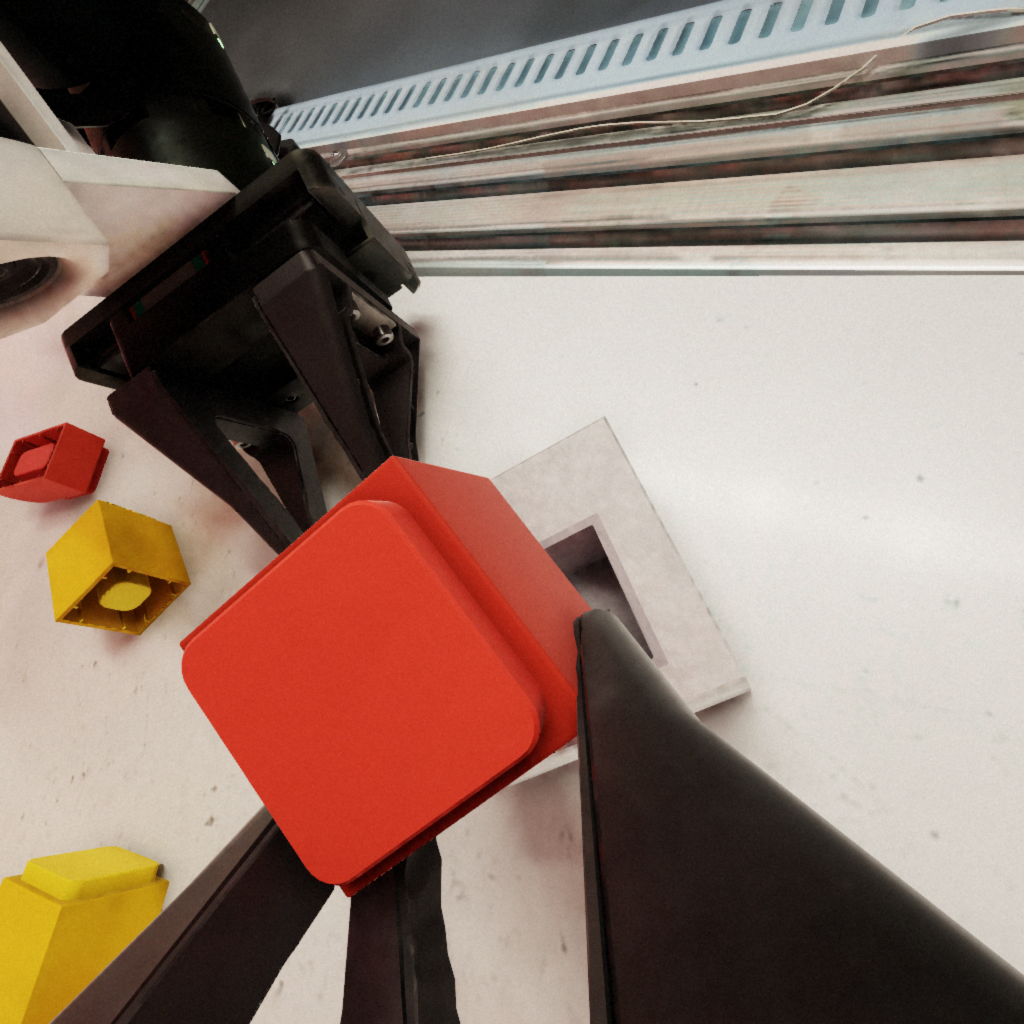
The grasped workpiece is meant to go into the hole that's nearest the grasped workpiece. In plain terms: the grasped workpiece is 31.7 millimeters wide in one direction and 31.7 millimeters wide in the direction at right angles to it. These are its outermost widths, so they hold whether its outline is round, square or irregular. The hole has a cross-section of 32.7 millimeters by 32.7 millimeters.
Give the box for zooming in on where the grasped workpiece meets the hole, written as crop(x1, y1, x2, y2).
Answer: crop(170, 240, 750, 820)
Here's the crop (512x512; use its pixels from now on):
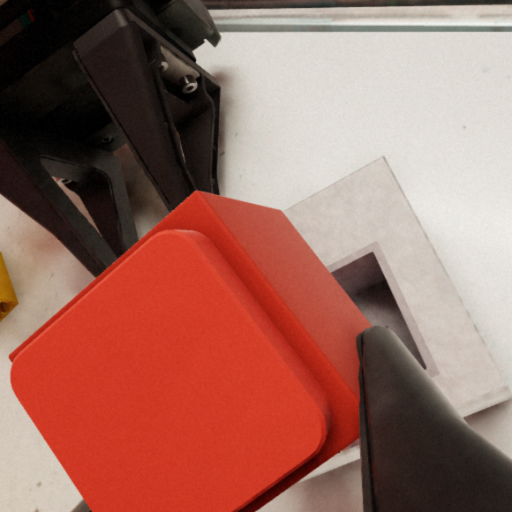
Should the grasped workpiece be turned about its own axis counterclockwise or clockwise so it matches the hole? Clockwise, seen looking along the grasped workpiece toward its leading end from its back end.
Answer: Clockwise
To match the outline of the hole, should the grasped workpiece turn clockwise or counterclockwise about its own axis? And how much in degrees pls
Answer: Clockwise, 11.9°
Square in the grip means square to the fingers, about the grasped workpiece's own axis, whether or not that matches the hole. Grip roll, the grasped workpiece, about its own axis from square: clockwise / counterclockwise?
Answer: Counterclockwise
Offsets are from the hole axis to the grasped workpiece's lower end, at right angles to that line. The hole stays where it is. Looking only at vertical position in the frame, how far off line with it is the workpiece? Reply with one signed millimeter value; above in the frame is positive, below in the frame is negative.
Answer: -5.4 mm
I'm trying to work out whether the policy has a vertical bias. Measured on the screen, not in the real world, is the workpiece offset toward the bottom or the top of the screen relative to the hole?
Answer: Bottom
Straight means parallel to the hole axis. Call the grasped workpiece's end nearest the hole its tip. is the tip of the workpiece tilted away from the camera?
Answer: yes
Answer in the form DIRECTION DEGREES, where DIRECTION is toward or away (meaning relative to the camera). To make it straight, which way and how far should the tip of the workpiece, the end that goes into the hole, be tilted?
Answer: toward 21.2
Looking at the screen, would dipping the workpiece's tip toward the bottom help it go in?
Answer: Yes
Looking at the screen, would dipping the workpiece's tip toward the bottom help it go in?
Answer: Yes
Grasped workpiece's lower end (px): (268, 325)
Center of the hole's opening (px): (339, 333)
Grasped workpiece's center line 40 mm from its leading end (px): (168, 393)
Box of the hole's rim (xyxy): [268, 251, 427, 421]
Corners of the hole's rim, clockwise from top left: (268, 304), (373, 251), (427, 368), (304, 421)
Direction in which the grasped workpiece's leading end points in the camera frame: [0.20, -0.01, 0.98]
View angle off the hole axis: 22.7°
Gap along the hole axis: 34.0 mm
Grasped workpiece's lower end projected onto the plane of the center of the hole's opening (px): (331, 353)
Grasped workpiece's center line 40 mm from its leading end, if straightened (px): (112, 256)
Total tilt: 25.6°
